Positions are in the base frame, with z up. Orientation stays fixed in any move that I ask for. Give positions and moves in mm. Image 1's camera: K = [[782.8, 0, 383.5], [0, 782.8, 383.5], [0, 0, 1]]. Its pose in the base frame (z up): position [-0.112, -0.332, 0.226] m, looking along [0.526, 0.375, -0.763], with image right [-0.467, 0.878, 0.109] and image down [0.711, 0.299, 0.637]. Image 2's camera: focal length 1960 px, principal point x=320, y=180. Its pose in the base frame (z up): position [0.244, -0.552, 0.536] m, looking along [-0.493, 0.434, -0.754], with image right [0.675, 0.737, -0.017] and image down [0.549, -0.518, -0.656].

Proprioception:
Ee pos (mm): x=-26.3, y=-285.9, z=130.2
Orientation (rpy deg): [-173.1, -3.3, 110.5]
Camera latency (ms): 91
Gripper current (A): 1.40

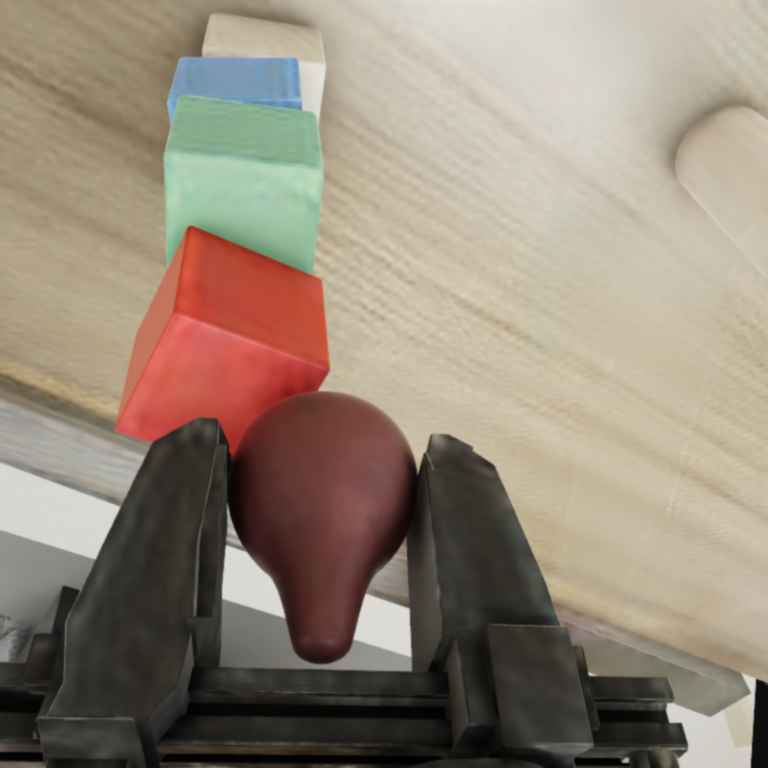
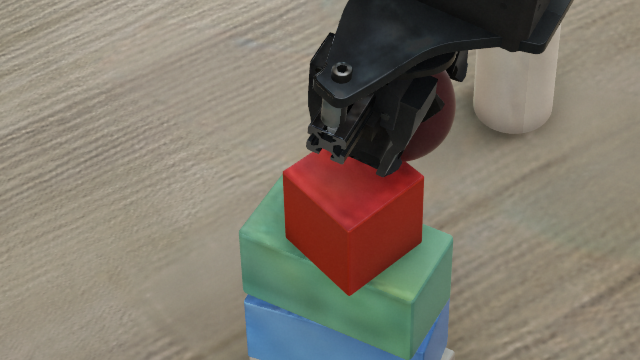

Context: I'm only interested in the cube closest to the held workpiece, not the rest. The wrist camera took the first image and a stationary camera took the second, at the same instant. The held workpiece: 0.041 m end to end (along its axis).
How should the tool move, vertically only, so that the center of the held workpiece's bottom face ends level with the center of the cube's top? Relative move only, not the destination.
x=0.0, y=0.0, z=-6.1
